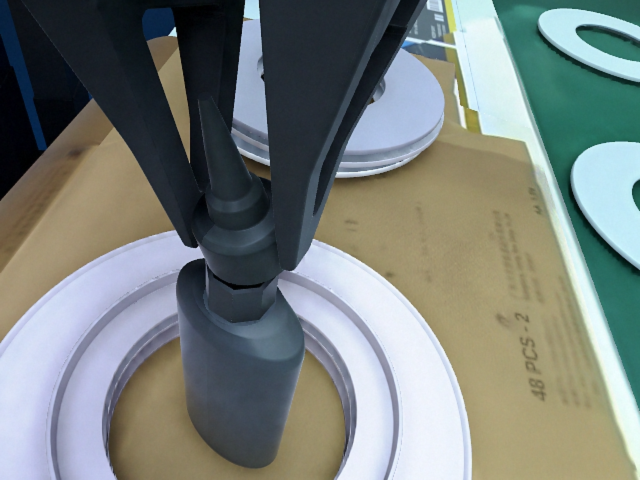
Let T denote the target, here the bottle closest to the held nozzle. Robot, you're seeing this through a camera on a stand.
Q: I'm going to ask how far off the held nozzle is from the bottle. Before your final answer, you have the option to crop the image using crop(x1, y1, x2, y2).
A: crop(90, 80, 440, 430)
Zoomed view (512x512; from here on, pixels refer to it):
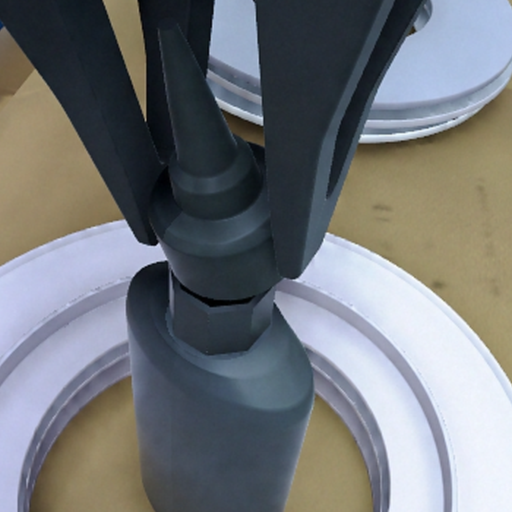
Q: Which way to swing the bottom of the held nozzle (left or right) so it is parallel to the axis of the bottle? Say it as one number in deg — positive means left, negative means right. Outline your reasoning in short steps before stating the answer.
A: Bottom at (235, 241)
50 mm back along its center line: (170, 35)
If it were straight, that would be at (256, 5)
The difference has a component of 81.4 px left
At about 7.33 px/mm, that's 81.4 / 7.33 = 11.1 mm
Its top leans asin(11.1 / 50) = 13° that way, so its bottom points right
Final answer: 13
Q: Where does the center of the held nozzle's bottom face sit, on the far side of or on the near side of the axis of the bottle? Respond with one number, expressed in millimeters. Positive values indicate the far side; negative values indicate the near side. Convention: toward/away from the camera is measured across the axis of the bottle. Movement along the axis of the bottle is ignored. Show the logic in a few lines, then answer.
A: Bottom at (235, 241), bottle at (223, 271)
Gap along the axis ≈ 4.2 mm
Pushed straight on, it lands at (234, 256)
Its miss has a component of 15.5 px to the far side
Scale that way ≈ 3.91 px/mm
Offset = 15.5 / 3.91 = 4.0 mm
Final answer: 4.0
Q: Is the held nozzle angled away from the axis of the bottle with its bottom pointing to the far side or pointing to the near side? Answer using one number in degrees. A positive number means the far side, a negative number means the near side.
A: 9
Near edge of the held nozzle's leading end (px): (233, 301)
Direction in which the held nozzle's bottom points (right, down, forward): [0.06, 0.57, 0.82]
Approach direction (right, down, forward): [-0.16, 0.68, 0.72]
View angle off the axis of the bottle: 40 degrees
